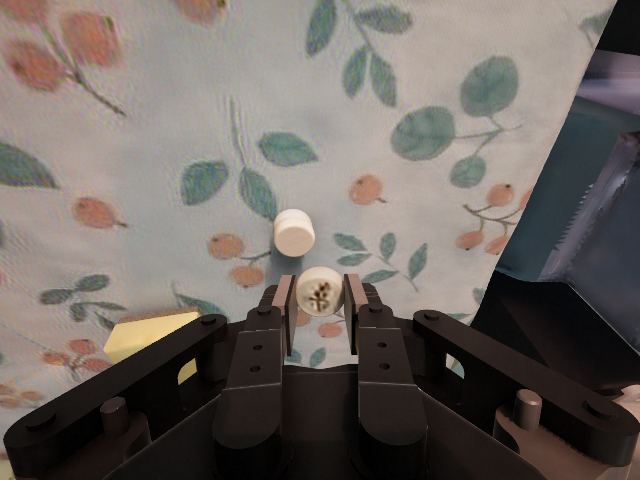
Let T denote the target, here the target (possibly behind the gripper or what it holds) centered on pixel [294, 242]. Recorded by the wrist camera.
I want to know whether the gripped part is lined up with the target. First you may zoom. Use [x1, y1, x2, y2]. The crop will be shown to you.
[240, 180, 370, 310]
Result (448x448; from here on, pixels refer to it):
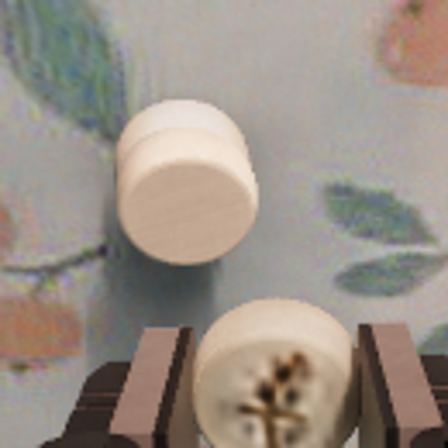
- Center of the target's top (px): (187, 215)
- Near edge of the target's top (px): (181, 157)
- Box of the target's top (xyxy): [117, 157, 255, 267]
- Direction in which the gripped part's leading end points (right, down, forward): [0.01, -0.42, 0.91]
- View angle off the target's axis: 37°
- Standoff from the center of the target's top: 37.8 mm
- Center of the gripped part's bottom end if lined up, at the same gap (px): (195, 371)
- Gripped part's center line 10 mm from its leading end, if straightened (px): (283, 417)
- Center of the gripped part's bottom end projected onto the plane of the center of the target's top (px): (256, 212)

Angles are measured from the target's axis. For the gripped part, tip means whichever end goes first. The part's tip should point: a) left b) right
a

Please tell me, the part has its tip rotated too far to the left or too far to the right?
Too far to the right.

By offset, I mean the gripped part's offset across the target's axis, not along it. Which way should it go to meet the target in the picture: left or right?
Left

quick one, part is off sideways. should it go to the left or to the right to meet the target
to the left

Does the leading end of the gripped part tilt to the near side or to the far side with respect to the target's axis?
Far side
